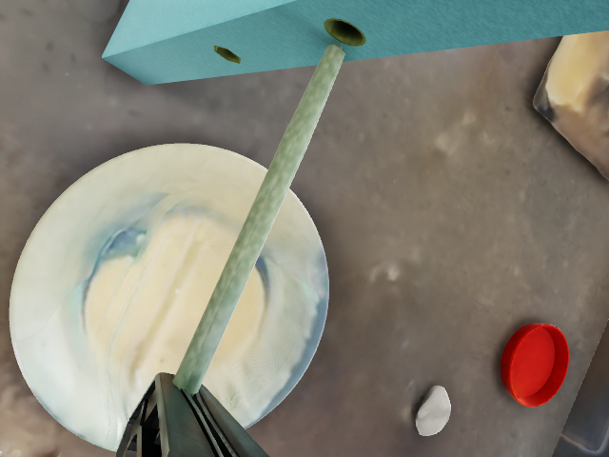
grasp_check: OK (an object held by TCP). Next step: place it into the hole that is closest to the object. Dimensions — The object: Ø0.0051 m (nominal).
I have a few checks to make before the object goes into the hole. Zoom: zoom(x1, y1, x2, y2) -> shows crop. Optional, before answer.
zoom(230, 0, 420, 190)
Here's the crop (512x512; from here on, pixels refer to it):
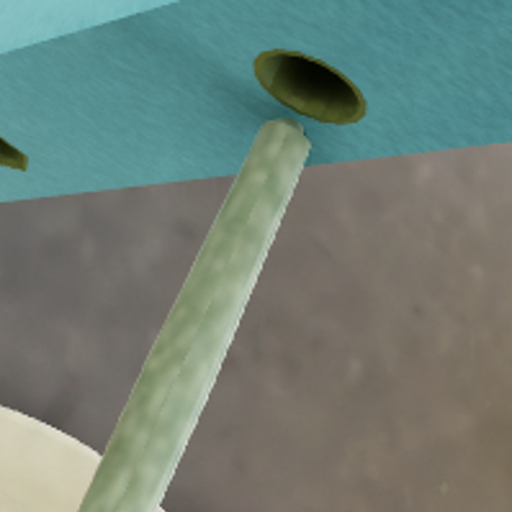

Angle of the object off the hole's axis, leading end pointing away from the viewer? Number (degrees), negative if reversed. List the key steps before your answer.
If it were straight, the object would be seen about 66° from end-on
It's seen about 66° from end-on
Its rear end leans 66 - 66 = 0°
Answer: 0

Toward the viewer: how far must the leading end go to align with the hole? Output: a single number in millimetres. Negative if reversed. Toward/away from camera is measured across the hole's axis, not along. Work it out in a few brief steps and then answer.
Leading end at (291, 124), hole at (309, 88)
Gap along the axis ≈ 0.3 mm
Pushed straight in, it lands at (292, 121)
Its miss has a component of 37.6 px away from the viewer
Scale that way ≈ 6.26 px/mm
Offset = 37.6 / 6.26 = 6.0 mm
Answer: 6.0

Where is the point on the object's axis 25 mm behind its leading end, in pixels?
(155, 426)

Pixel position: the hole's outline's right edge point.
(358, 112)

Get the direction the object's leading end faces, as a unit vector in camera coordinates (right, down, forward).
[0.40, -0.91, 0.08]
